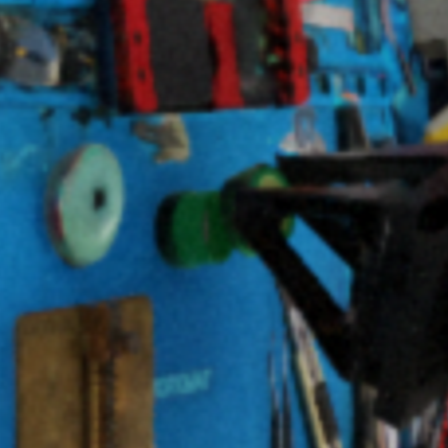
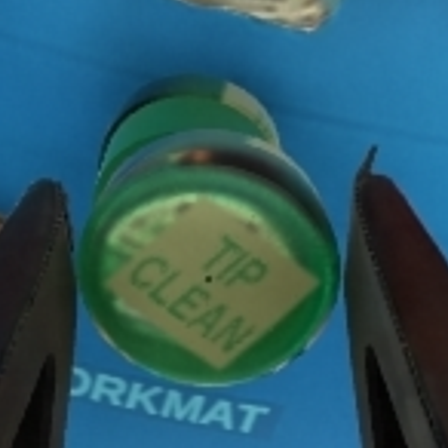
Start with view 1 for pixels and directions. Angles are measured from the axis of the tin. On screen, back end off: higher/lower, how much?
Higher, 14°
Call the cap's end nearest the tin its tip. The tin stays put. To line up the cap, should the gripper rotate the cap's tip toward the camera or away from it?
Rotate the tip 3° toward the camera.
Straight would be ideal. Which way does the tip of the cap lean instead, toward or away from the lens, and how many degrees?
Away from the lens, 3°
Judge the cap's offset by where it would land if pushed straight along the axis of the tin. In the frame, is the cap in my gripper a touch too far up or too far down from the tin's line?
up
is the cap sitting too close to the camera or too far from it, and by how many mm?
too far from the camera, 3.1 mm
